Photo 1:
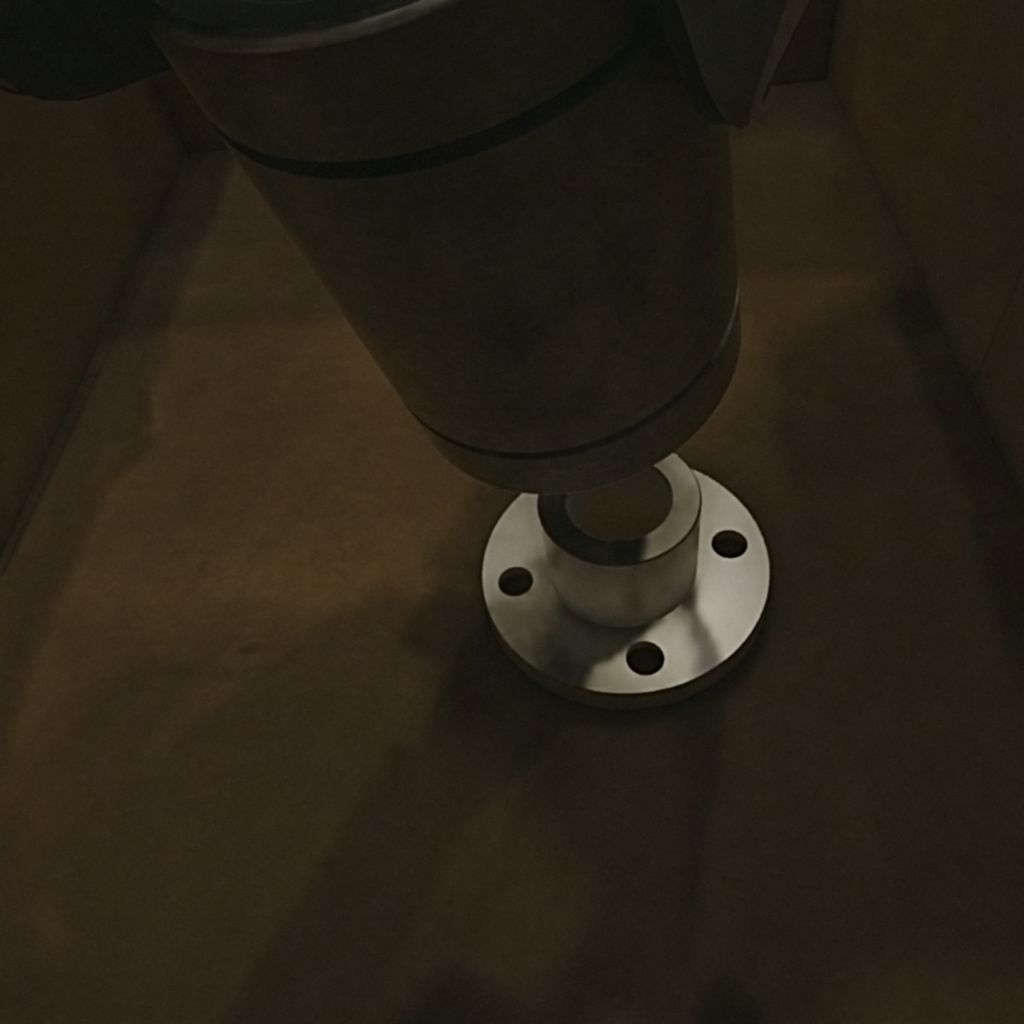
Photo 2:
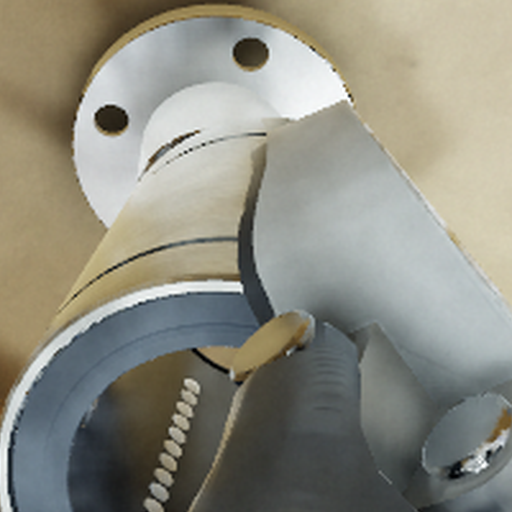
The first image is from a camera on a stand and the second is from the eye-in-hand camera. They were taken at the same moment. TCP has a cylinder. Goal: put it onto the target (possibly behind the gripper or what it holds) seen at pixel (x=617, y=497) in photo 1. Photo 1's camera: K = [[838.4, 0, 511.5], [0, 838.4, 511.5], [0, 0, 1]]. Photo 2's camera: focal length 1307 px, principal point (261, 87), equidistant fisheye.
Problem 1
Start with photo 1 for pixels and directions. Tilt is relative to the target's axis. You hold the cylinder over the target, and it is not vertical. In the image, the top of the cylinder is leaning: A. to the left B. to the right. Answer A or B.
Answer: A

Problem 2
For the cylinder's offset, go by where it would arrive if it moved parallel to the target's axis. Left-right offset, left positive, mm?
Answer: 5.9 mm

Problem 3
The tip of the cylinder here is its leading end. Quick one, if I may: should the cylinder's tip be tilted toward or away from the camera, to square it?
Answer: Toward

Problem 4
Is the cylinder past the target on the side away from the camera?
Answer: Yes

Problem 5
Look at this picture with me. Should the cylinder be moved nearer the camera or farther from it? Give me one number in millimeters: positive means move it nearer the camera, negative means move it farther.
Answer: +7.6 mm
